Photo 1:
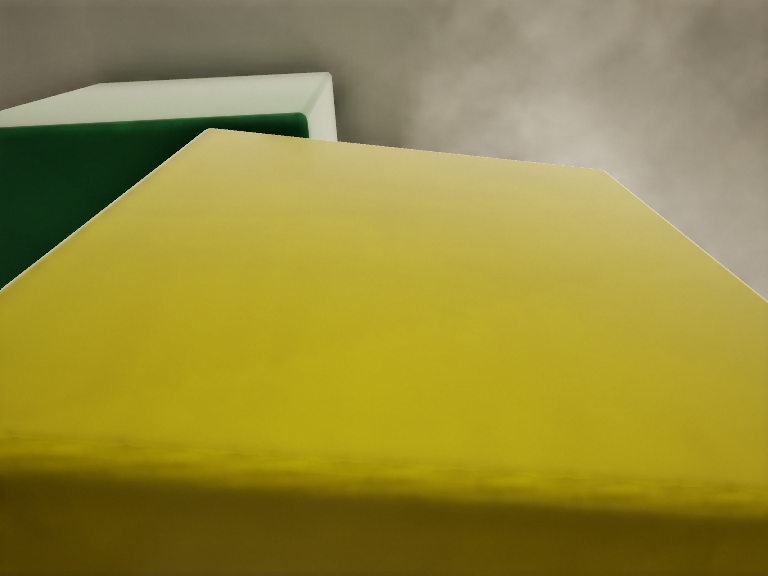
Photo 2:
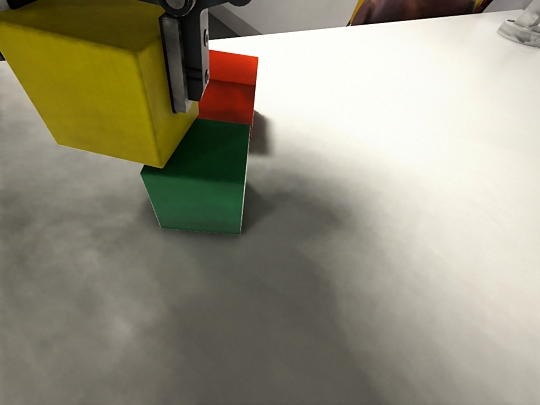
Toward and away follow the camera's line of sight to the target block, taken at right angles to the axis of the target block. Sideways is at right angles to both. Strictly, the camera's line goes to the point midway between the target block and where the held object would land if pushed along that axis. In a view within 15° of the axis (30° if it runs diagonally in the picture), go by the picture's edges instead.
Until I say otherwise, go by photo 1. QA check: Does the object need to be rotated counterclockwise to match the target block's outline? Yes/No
Yes
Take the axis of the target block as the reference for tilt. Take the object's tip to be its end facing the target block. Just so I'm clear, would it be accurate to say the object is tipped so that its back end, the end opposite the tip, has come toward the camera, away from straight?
No
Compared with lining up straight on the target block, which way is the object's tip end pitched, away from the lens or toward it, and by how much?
Toward the lens, 2°
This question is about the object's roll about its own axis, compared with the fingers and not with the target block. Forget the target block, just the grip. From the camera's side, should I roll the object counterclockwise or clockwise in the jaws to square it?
counterclockwise
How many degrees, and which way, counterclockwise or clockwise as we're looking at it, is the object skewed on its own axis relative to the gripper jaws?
8 degrees clockwise
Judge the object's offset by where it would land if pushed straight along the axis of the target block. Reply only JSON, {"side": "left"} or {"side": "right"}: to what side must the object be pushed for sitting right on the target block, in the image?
{"side": "left"}
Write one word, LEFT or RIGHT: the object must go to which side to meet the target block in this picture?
LEFT
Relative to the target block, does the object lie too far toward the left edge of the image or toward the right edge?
It lies too far toward the right edge.
